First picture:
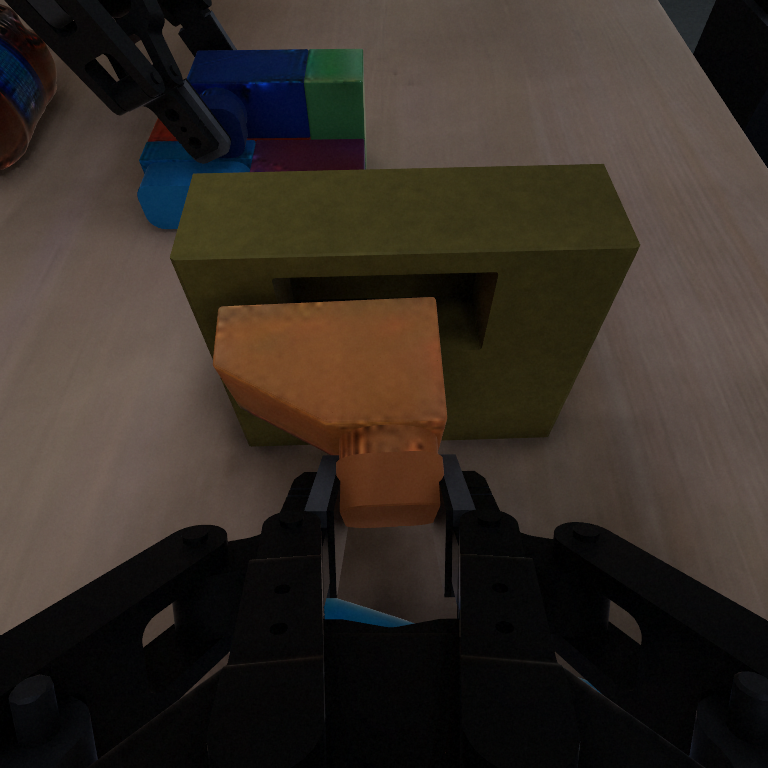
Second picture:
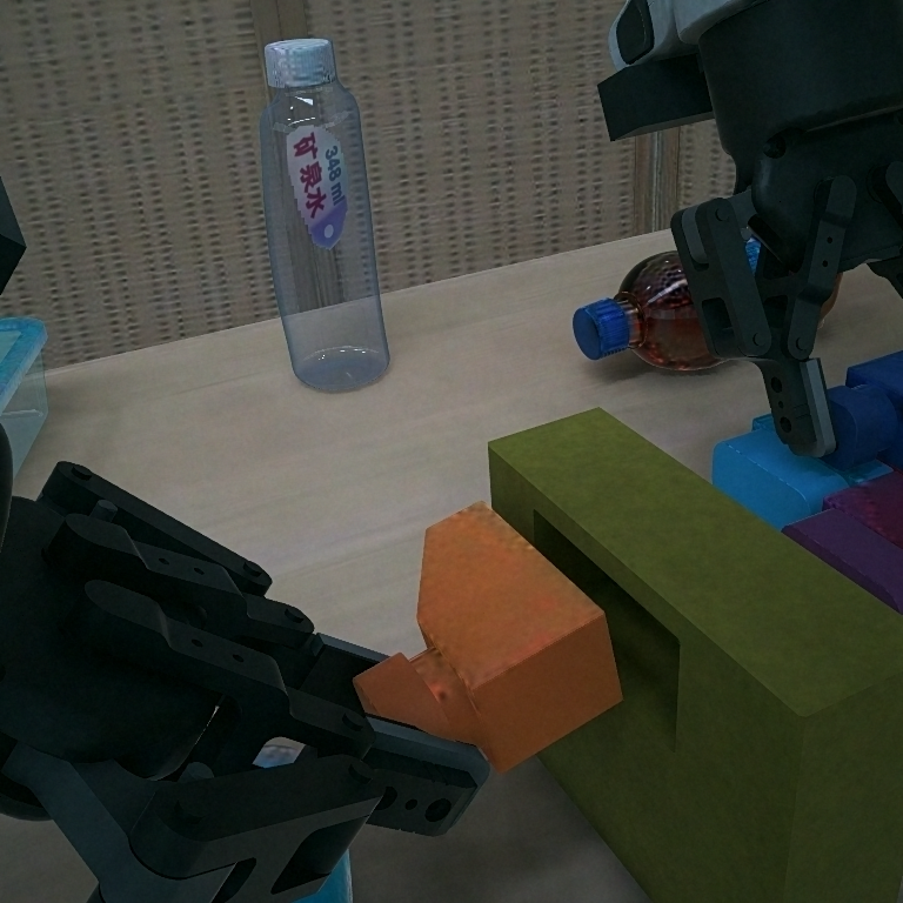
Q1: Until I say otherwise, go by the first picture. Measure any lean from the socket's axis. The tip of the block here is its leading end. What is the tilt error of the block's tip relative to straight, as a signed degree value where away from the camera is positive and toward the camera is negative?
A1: -10°

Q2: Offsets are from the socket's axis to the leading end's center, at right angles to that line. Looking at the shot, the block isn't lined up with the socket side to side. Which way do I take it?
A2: Right

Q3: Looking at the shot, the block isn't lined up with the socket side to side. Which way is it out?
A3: Left
